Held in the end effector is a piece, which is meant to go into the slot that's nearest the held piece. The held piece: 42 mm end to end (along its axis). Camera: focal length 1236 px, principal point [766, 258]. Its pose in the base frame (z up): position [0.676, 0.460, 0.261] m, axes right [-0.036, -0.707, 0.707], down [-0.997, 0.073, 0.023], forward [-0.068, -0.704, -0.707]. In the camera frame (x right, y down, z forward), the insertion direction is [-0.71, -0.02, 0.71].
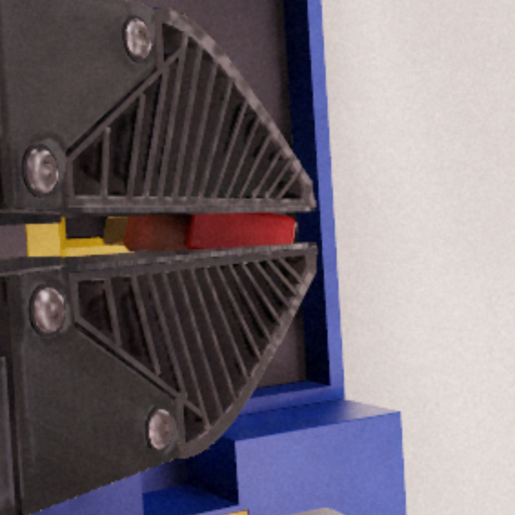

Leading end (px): [139, 235]
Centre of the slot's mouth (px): [107, 221]
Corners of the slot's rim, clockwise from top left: [60, 201], [148, 198], [151, 240], [63, 245]
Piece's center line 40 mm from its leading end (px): [238, 233]
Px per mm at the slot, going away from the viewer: 6.1
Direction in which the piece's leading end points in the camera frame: [-0.72, -0.01, 0.70]
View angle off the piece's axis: 19 degrees
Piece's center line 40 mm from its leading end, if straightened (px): [233, 238]
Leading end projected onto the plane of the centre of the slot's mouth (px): [108, 234]
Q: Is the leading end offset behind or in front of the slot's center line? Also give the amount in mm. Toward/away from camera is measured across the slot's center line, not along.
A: Behind, 0.3 mm
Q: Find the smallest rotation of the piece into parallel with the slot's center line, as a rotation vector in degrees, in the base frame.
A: [-1, -1, 0]
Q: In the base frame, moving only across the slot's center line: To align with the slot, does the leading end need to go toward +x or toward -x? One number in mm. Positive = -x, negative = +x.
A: -2.4
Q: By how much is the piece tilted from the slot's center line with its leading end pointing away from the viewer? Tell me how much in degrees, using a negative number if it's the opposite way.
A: -1
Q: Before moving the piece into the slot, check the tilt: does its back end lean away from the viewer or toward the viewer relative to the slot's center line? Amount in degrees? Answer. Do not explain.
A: Away, 1 degree
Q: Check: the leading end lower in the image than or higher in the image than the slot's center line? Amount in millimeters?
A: Lower, 2.4 mm
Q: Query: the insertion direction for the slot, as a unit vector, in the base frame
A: [0.00, 0.00, -1.00]
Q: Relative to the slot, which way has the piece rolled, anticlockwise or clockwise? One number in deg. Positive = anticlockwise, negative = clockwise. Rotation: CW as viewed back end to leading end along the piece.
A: -13
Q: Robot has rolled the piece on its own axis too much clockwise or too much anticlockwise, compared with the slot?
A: clockwise
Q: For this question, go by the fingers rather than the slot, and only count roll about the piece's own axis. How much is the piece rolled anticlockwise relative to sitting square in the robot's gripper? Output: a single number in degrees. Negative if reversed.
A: -12
